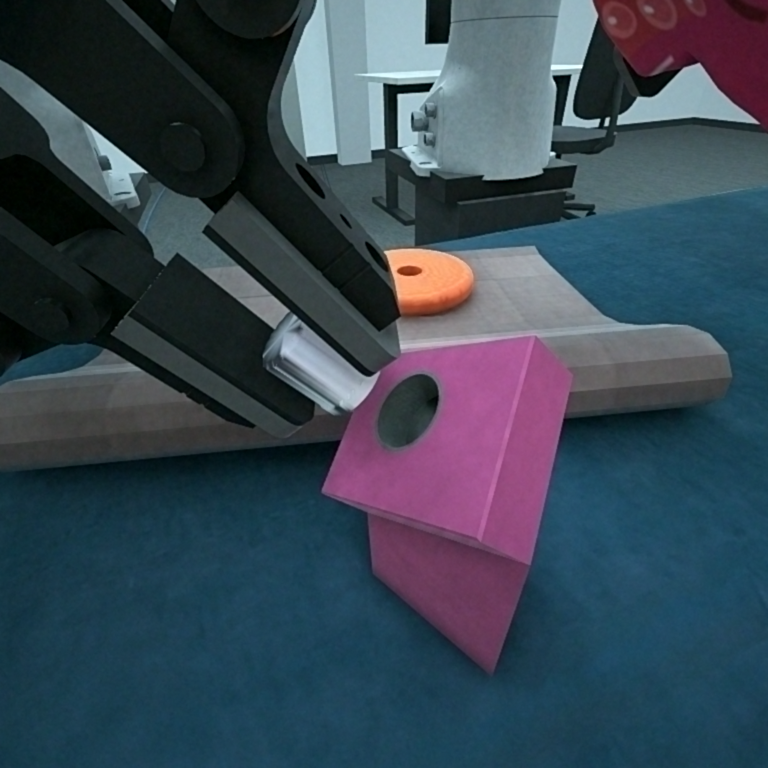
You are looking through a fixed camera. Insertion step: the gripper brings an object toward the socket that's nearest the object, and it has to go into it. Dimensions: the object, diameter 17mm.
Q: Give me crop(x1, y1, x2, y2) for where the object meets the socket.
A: crop(250, 300, 490, 540)
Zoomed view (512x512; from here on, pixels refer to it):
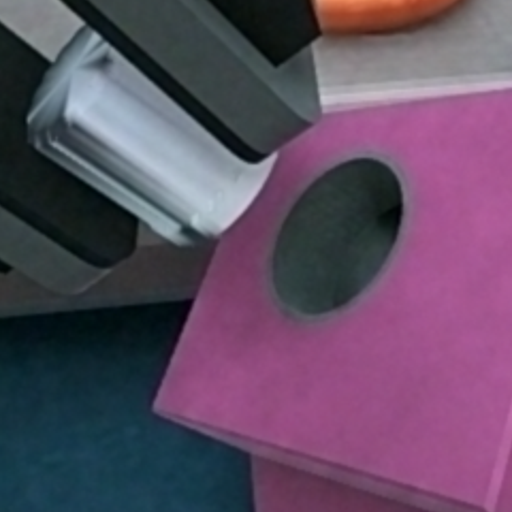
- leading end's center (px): (221, 170)
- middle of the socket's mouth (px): (334, 233)
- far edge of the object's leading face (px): (191, 150)
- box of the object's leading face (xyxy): [165, 98, 282, 246]
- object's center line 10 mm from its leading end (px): (142, 116)
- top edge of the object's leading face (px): (269, 99)
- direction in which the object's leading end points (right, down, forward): [0.70, 0.50, 0.51]
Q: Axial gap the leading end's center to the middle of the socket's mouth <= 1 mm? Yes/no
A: no
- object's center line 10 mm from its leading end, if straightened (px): (143, 119)
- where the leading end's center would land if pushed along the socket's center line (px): (336, 244)
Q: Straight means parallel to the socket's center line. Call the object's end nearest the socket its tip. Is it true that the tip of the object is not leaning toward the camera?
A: No
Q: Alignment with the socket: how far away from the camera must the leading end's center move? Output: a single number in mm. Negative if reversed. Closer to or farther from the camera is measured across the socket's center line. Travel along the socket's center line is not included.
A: 1
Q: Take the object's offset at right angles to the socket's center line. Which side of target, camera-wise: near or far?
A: Near.
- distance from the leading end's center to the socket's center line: 2 mm
